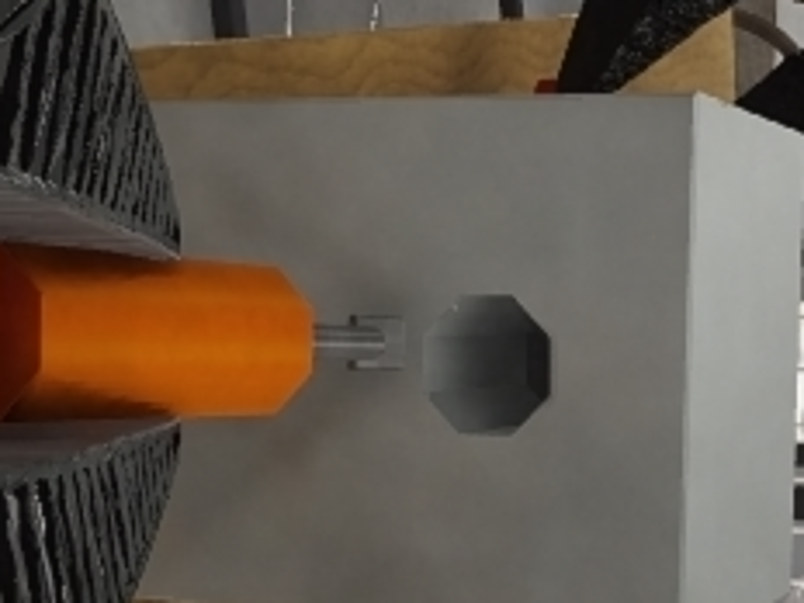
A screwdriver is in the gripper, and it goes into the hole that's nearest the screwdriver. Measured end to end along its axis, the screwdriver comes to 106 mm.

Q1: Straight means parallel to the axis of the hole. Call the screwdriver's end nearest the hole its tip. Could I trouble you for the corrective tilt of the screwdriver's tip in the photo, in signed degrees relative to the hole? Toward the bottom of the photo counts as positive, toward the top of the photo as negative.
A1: -2°
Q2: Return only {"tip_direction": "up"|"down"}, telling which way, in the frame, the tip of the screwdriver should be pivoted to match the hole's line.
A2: {"tip_direction": "up"}
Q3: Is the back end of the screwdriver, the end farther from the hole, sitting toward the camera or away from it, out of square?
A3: Away from it
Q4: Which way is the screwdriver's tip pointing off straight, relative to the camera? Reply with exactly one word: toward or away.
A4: toward
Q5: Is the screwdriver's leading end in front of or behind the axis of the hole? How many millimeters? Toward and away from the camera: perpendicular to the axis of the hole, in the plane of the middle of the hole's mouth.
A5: behind, 11.3 mm
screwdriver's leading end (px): (401, 344)
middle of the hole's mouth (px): (485, 365)
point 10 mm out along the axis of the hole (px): (456, 367)
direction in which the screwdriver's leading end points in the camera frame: [0.41, -0.01, 0.91]
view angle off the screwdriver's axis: 32°
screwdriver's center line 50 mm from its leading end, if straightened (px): (207, 349)
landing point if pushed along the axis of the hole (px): (417, 343)
